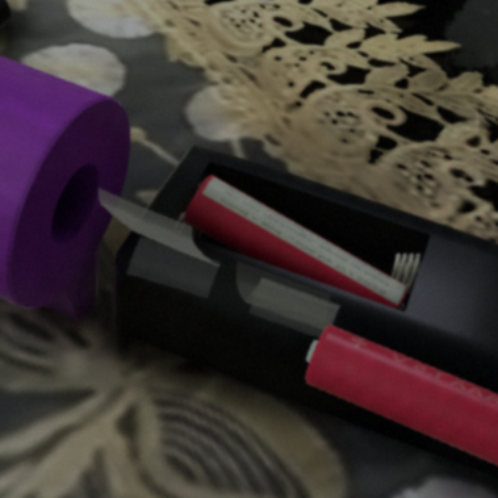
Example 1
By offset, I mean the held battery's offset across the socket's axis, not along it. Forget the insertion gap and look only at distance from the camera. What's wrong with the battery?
Too far from the camera.
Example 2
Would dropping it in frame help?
No
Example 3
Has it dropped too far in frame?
Yes
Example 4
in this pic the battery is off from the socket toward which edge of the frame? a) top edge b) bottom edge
b
